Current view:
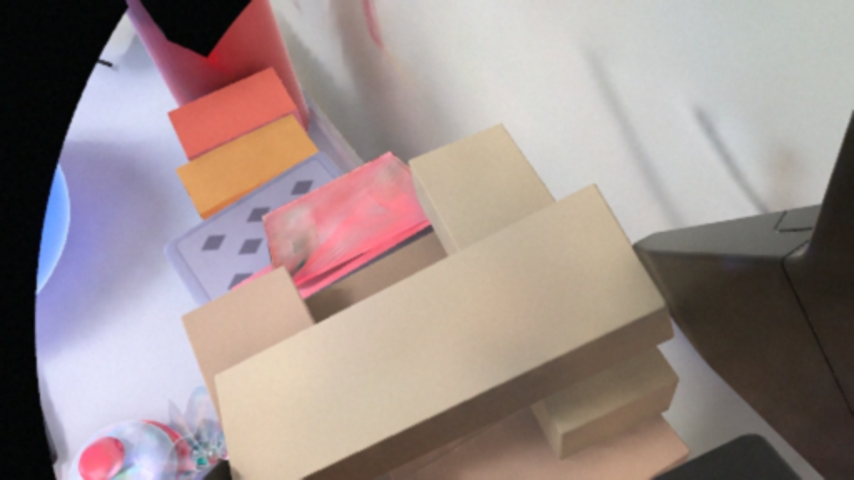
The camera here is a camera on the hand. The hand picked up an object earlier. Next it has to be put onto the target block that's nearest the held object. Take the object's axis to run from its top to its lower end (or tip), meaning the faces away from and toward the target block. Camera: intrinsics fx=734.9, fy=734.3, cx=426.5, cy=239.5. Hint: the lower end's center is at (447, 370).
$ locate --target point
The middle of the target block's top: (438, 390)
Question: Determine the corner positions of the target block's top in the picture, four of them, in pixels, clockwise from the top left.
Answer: (347, 381), (477, 313), (534, 400), (395, 477)

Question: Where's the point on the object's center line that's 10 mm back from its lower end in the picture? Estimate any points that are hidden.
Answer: (428, 352)

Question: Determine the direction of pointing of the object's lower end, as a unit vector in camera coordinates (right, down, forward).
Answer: [0.36, 0.44, 0.82]

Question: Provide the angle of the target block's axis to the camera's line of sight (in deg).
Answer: 25°

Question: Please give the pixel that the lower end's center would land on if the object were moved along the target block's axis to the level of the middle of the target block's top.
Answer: (460, 421)

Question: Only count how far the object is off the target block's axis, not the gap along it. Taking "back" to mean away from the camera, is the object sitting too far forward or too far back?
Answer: too far forward

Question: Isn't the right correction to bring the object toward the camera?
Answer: No

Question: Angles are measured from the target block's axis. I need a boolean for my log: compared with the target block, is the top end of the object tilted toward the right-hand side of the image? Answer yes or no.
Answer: no

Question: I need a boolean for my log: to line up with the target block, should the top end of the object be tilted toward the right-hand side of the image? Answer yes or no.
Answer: yes

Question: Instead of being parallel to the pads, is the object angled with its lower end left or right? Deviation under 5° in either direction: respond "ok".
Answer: ok

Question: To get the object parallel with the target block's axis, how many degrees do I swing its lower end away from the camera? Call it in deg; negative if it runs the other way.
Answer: -4

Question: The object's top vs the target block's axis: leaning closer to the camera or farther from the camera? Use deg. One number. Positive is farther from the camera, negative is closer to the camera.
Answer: -4

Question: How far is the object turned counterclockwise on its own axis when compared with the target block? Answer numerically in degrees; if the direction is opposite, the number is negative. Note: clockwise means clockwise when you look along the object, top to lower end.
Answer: -10

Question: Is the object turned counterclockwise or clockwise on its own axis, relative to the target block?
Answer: Clockwise
